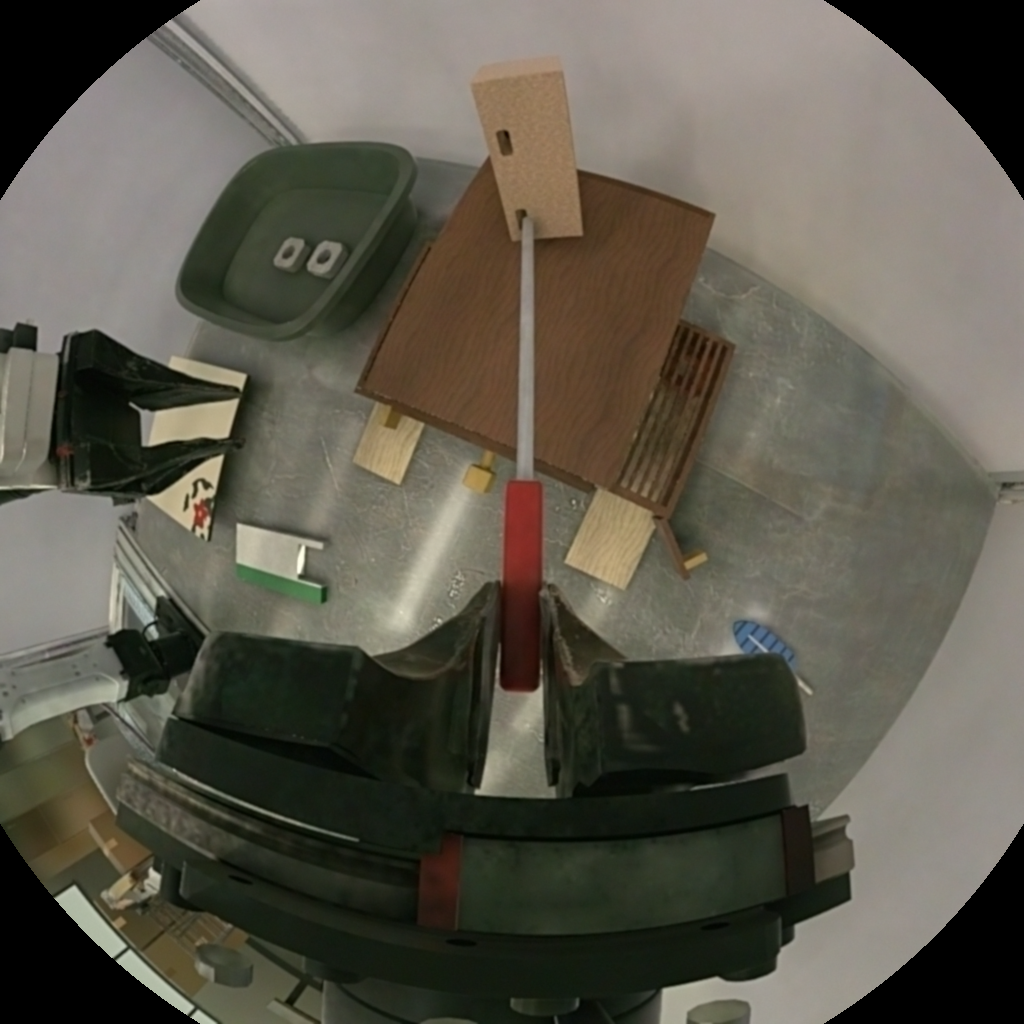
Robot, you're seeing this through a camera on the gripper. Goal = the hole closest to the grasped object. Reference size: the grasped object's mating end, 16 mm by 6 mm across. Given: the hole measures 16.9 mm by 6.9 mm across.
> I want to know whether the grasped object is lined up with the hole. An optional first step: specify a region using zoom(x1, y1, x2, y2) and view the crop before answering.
zoom(480, 180, 580, 280)
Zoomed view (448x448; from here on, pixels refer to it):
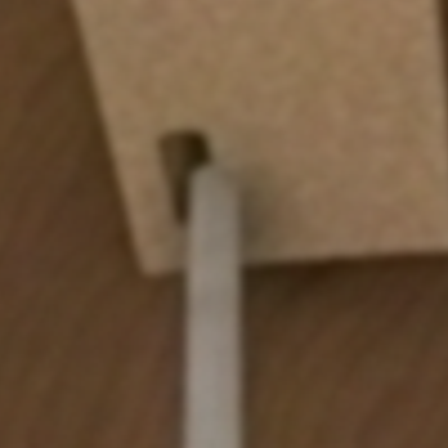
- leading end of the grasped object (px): (214, 210)
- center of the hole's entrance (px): (190, 178)
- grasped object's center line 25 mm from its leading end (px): (214, 317)
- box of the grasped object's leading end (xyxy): [191, 164, 237, 255]
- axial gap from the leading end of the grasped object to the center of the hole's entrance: 5.1 mm
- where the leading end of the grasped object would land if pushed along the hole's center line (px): (216, 192)
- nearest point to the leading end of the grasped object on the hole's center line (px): (189, 197)

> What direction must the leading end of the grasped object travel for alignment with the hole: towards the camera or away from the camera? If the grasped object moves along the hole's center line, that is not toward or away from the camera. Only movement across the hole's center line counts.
towards

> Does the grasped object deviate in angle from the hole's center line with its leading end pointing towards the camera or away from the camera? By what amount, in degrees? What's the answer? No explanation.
towards, 1.5°

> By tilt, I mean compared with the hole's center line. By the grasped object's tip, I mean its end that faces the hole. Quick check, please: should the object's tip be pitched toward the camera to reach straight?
No

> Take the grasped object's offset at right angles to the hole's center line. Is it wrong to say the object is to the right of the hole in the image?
No

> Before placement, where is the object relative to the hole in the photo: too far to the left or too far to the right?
It's too far to the right.

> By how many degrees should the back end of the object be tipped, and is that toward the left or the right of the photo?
1.6°, toward the left.

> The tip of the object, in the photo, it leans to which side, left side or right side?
left

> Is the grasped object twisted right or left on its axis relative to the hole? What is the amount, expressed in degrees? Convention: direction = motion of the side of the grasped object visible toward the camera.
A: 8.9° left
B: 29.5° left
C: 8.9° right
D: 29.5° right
C

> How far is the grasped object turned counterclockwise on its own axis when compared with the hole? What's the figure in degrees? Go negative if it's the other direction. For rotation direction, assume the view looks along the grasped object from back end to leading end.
-8.9
